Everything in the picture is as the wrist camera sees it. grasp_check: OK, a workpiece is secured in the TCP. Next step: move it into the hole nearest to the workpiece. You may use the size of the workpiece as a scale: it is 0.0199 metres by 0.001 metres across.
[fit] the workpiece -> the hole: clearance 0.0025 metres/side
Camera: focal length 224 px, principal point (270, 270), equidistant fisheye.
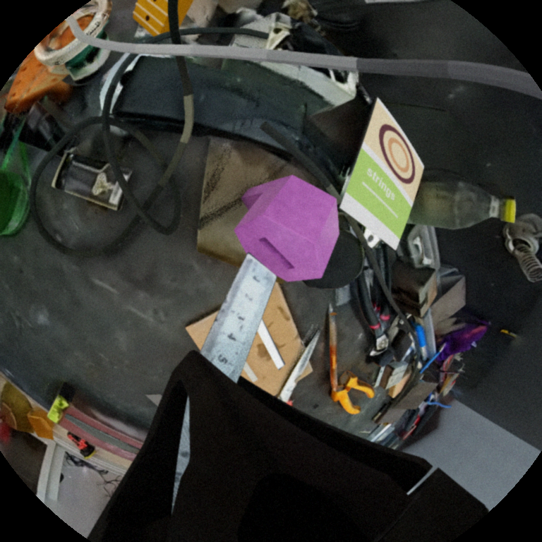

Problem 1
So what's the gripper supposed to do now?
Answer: Tilt the workpiece's tail end 6 degrees to the left and 11 degrees away from the viewer, pivoting on its leading end. Twist it 6 degrees clockwise, as seen from its tail end. Move the workpiece 0.004 m to the right and 0.003 m away from the viewer. Then guide it straight in.
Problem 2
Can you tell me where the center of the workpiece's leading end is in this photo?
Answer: (263, 263)
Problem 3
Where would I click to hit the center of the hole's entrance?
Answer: (277, 254)
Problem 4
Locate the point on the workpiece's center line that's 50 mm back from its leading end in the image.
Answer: (223, 358)
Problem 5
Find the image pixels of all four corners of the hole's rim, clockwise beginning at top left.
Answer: (258, 239), (264, 236), (295, 268), (288, 269)
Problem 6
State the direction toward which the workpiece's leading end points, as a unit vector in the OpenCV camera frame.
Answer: [0.29, -0.74, 0.60]
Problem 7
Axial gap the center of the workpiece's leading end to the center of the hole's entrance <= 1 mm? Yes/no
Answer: no
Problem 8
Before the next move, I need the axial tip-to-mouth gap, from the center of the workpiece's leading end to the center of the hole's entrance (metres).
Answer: 0.011 m
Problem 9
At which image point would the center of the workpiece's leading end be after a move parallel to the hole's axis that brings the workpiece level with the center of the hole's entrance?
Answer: (272, 247)
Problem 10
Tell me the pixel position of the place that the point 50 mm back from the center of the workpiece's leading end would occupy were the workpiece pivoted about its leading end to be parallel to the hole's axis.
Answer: (209, 354)
